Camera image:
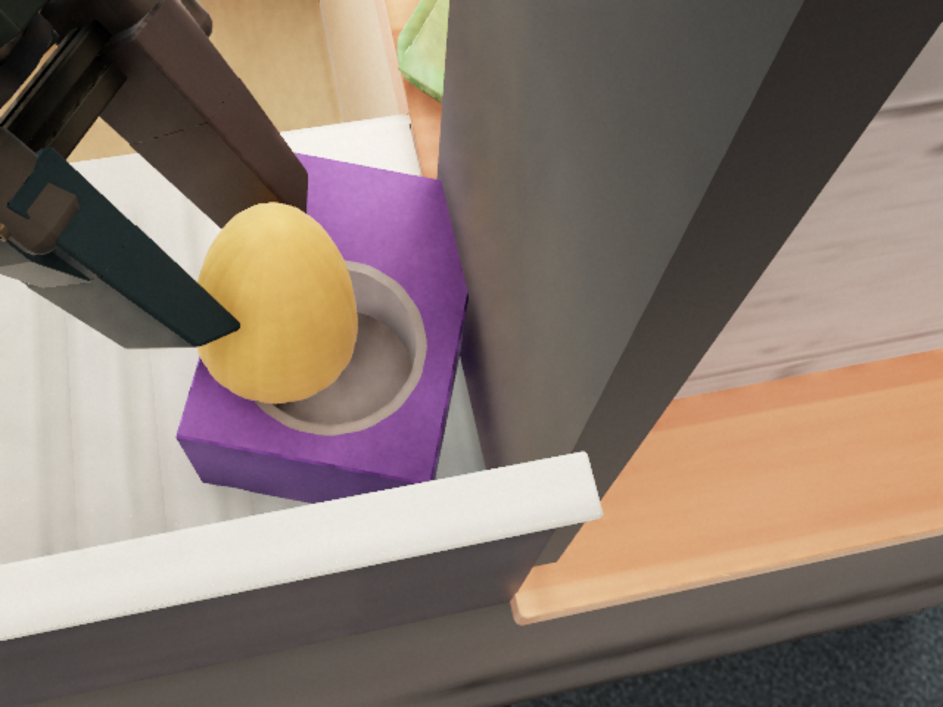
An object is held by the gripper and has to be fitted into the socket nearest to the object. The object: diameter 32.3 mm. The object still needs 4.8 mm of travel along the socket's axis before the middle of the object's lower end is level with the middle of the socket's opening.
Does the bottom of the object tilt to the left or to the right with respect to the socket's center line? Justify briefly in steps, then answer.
Bottom at (276, 330)
30 mm back along its center line: (273, 261)
If it were straight, that would be at (261, 264)
The difference has a component of 13.1 px to the right
At about 5.65 px/mm, that's 13.1 / 5.65 = 2.3 mm
Its rear end leans asin(2.3 / 30) = 4° that way, so its bottom points to the left
Answer: left

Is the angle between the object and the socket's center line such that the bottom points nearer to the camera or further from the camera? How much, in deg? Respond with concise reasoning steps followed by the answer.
Bottom at (276, 330)
30 mm back along its center line: (273, 261)
If it were straight, that would be at (261, 264)
The difference has a component of 1.4 px further from the camera
At about 5.0 px/mm, that's 1.4 / 5.0 = 0.3 mm
Its rear end leans asin(0.3 / 30) = 1° that way, so its bottom points nearer to the camera
Answer: nearer, 1°

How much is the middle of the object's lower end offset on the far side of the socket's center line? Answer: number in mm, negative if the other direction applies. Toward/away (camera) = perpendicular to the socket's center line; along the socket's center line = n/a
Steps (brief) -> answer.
Bottom at (276, 330), socket at (331, 344)
Gap along the axis ≈ 4.8 mm
Pushed straight in, it lands at (279, 338)
Its miss has a component of 14.8 px further from the camera
Scale that way ≈ 4.43 px/mm
Offset = 14.8 / 4.43 = 3.3 mm
Answer: 3.3

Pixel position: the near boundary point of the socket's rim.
(347, 423)

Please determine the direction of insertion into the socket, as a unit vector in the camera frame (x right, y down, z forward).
[-0.07, 0.37, 0.93]

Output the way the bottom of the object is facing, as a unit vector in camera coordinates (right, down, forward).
[-0.14, 0.39, 0.91]

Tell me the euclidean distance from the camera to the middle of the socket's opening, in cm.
23.3 cm

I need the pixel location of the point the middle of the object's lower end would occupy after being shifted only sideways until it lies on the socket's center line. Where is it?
(330, 335)
